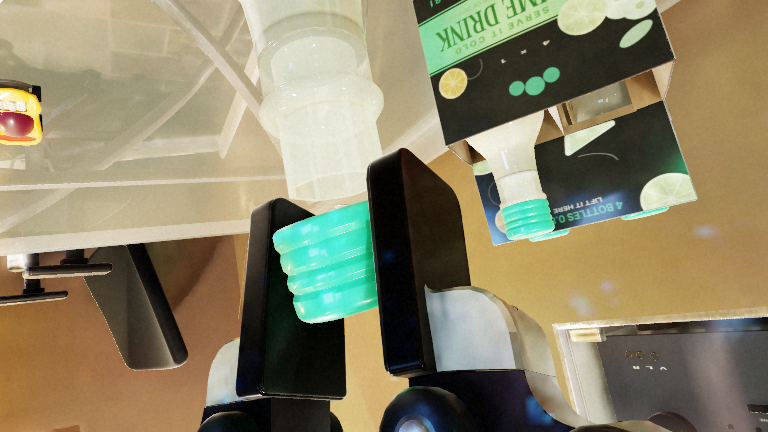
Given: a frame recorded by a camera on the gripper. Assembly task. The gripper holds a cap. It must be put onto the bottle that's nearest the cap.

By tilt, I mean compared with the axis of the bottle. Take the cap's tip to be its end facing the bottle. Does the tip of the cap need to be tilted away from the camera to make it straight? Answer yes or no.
yes

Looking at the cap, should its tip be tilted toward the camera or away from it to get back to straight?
away

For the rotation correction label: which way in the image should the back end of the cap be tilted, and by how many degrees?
Left, 7.4°

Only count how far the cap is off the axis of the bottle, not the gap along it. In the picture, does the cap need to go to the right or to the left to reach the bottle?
It needs to go to the right.

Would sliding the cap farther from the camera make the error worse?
No

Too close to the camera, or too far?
Too close.
